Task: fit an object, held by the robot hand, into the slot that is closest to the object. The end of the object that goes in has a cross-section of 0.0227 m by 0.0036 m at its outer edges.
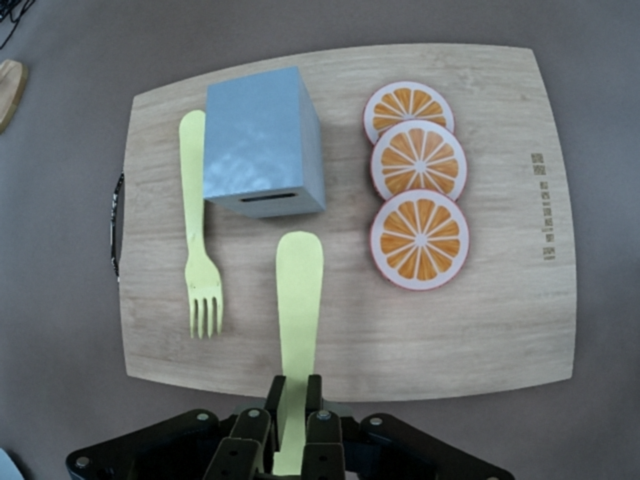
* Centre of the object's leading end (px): (299, 230)
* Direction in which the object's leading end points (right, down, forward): [-0.01, -1.00, 0.09]

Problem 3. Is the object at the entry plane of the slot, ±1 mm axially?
No
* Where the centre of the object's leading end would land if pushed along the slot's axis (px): (297, 199)
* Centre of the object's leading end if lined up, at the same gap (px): (269, 230)

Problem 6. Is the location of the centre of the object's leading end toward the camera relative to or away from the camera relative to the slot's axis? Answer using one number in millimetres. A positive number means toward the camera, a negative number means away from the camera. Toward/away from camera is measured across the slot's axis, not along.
-6.8

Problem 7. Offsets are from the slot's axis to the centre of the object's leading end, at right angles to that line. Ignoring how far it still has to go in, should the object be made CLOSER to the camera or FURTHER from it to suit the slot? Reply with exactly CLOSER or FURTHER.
CLOSER

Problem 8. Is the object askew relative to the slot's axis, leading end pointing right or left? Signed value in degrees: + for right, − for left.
3

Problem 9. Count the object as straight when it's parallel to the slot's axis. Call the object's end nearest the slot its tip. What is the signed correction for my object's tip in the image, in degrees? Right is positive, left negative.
-3°

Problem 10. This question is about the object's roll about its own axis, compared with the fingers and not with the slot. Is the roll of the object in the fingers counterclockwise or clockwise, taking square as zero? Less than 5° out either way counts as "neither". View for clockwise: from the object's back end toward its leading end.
neither

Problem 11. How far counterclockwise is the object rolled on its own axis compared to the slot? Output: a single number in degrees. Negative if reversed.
-9

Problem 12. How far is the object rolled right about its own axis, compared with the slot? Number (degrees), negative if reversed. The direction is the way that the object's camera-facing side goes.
9
